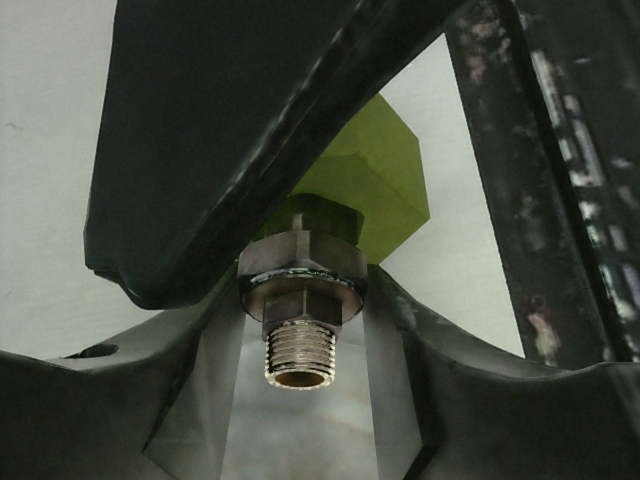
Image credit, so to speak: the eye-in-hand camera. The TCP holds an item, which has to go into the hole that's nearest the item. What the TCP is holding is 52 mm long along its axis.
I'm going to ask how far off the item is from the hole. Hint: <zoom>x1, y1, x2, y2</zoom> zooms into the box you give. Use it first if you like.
<zoom>80, 120, 440, 480</zoom>
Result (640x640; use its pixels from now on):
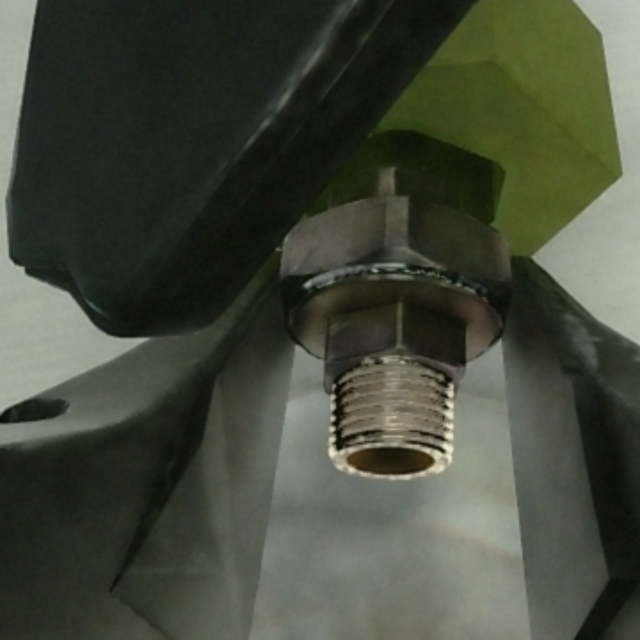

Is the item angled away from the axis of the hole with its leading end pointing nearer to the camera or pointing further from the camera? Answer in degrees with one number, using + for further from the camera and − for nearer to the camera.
+6

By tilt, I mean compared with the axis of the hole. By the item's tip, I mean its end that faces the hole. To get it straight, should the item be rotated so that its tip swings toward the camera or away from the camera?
Toward the camera

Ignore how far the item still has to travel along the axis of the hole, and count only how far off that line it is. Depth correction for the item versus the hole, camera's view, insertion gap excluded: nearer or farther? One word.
farther

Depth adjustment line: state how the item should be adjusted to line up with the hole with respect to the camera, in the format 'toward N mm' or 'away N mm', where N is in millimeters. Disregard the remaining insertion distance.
away 4 mm

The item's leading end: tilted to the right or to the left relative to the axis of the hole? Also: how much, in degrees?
0°

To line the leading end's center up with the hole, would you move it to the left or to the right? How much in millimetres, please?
0 mm

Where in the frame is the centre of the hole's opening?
[401, 195]

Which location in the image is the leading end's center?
[398, 203]

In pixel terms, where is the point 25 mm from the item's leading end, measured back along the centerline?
[395, 314]

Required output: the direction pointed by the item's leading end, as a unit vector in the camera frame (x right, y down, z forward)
[0.00, -0.80, 0.60]

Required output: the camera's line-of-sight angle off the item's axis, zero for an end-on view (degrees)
53

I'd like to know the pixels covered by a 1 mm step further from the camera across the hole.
2.5

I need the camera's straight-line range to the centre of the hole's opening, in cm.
15.4 cm

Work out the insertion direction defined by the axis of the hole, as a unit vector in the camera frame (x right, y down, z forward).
[0.01, -0.86, 0.51]

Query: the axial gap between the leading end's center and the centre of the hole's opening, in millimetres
4

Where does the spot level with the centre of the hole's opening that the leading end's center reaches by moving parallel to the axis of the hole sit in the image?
[399, 184]
